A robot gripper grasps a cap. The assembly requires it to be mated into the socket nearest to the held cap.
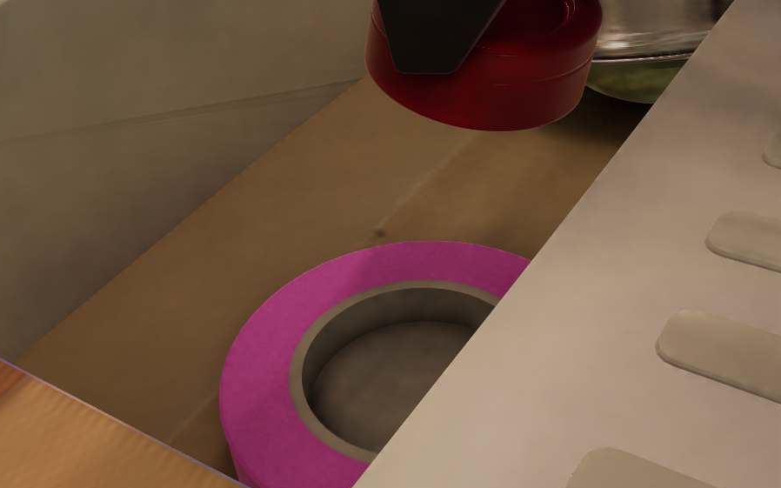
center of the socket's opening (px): x=415, y=364
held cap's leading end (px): x=473, y=66
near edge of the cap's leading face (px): x=480, y=131
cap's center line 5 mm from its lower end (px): x=478, y=45
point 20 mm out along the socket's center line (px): x=407, y=290
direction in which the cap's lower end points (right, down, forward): [-0.09, 0.73, 0.67]
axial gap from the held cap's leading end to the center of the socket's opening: 44.0 mm
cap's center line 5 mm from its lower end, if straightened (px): x=472, y=44
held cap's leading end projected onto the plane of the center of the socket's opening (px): x=481, y=236

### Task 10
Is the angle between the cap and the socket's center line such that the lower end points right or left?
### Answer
left

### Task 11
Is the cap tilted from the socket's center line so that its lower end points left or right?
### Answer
left

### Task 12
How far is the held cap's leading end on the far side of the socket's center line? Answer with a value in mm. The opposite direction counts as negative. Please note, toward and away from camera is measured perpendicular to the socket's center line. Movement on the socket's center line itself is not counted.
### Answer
39.5

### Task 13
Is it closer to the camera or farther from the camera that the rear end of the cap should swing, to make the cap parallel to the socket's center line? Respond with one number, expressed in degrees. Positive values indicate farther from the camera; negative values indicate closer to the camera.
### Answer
4

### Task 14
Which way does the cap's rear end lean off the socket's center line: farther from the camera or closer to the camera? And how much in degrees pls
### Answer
closer, 4°
